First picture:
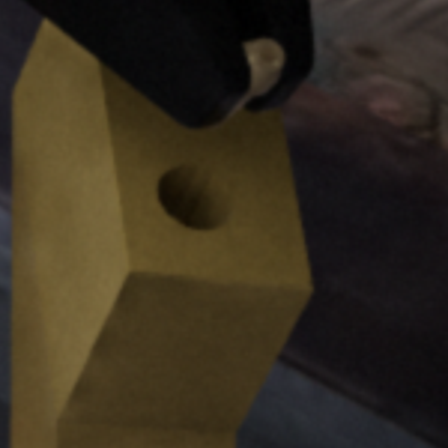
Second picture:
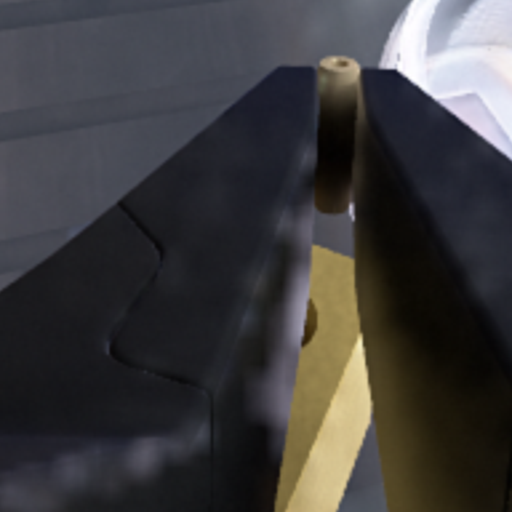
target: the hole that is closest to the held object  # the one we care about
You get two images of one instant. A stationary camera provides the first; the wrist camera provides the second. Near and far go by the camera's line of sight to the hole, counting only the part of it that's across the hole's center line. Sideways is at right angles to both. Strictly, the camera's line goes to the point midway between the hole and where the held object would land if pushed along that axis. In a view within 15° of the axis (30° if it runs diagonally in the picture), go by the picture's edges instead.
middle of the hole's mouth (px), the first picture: x=196, y=197
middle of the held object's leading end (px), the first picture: x=205, y=113
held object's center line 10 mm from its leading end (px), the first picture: x=245, y=75
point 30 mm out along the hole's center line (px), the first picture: x=279, y=26
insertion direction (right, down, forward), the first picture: [-0.28, 0.59, 0.76]
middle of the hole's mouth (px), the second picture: x=277, y=319
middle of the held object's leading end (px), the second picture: x=331, y=205
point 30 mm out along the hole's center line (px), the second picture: x=286, y=108
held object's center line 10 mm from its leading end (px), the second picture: x=336, y=114
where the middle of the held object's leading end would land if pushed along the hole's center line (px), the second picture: x=322, y=317
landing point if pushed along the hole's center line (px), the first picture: x=159, y=210
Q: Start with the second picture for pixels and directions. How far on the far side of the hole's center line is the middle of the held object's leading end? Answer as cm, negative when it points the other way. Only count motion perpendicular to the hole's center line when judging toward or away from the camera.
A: +0.04
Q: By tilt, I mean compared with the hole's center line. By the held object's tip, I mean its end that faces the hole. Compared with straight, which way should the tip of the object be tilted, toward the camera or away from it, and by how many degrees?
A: Away from the camera, 16°
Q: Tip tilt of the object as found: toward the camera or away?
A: As found, the tip is tilted 16° toward the camera.
